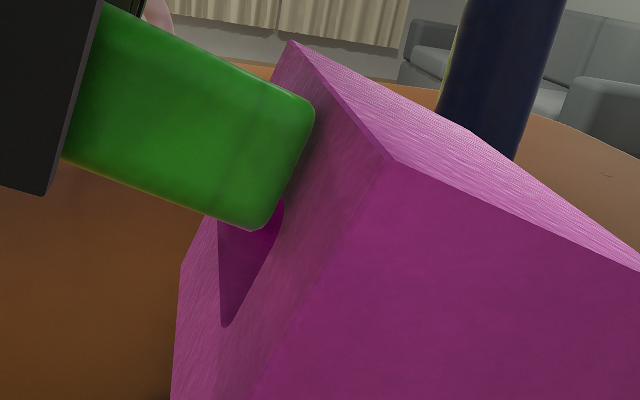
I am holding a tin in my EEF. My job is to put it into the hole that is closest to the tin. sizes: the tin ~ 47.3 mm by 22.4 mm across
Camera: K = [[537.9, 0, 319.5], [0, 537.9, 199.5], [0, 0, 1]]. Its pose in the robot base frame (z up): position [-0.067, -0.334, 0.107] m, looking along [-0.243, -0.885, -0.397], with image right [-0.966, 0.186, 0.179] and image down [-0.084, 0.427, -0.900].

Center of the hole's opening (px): [243, 211]
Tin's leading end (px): [267, 147]
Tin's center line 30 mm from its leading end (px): [108, 78]
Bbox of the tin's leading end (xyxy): [234, 86, 318, 234]

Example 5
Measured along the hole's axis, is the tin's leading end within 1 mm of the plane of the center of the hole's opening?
Yes
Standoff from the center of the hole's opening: 0.7 mm
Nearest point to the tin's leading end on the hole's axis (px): [240, 209]
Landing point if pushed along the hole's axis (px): [271, 149]

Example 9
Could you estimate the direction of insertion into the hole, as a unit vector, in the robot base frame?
[-0.95, 0.00, -0.30]

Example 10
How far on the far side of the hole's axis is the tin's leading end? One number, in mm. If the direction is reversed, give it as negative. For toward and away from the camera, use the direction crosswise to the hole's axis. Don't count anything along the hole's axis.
-2.1

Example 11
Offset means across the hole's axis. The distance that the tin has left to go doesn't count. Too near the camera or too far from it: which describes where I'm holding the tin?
Too near the camera.

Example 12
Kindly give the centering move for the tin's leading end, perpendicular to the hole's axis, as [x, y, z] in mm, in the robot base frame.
[3.8, 2.4, -12.2]

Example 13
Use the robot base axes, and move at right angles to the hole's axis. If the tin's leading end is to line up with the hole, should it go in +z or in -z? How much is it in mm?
-z, 12.2 mm

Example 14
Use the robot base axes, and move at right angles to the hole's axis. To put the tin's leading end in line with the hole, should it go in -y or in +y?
+y

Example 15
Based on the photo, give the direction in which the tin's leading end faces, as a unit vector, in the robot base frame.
[-0.95, 0.01, -0.31]

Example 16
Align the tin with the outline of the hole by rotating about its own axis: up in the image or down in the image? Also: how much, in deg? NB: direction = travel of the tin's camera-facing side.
Down, 10°

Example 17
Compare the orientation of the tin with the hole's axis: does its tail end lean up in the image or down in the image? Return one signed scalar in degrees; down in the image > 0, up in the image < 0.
-1

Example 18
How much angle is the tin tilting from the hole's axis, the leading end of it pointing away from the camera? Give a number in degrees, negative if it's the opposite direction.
-1

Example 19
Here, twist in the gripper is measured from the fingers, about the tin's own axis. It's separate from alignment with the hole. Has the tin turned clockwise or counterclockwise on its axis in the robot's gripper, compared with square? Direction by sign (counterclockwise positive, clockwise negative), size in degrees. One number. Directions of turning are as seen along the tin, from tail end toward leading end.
10
